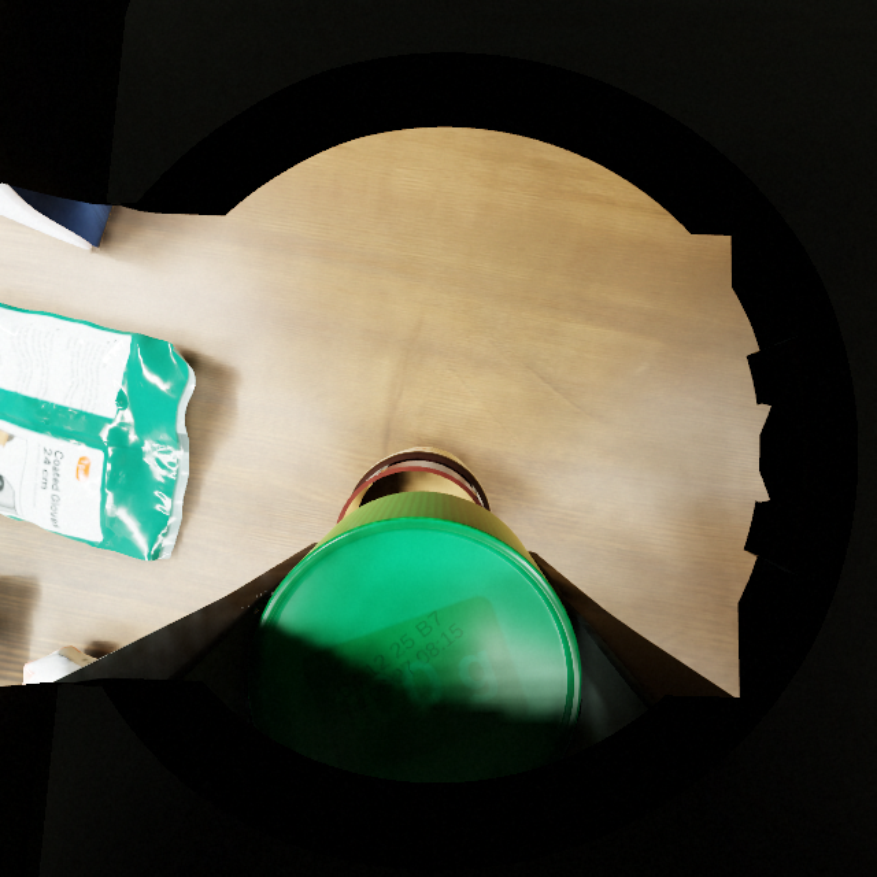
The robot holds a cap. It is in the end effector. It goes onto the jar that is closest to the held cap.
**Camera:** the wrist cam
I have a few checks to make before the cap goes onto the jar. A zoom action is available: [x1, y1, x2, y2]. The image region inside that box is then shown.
[230, 360, 650, 780]
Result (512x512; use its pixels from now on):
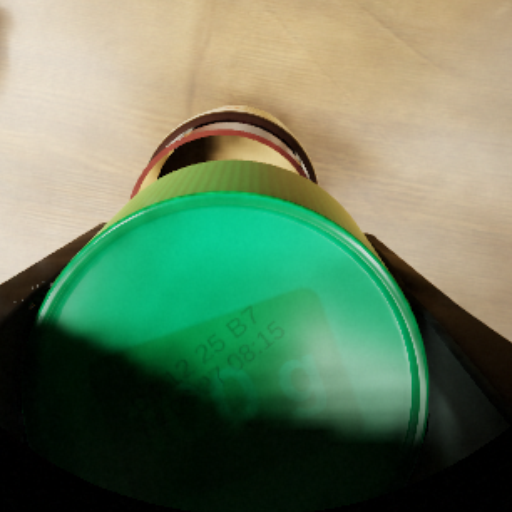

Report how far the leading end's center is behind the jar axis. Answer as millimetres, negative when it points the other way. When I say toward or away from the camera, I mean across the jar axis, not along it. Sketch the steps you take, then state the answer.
Leading end at (233, 306), jar at (223, 226)
Gap along the axis ≈ 26.5 mm
Pushed straight on, it lands at (239, 253)
Its miss has a component of 23.8 px away from the viewer
Scale that way ≈ 3.29 px/mm
Offset = 23.8 / 3.29 = 7.2 mm
=> 7.2

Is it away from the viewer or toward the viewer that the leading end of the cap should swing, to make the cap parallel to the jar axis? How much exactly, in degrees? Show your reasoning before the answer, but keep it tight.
Leading end at (233, 306)
20 mm back along its center line: (227, 376)
If it were straight, that would be at (226, 375)
The difference has a component of 0.6 px away from the viewer
At about 5.68 px/mm, that's 0.6 / 5.68 = 0.1 mm
Its rear end leans asin(0.1 / 20) = 0° that way
=> 0°

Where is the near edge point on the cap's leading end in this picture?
(257, 160)

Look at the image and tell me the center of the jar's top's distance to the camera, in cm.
11.7 cm

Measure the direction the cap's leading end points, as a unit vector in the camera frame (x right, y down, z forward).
[0.00, -0.03, 1.00]
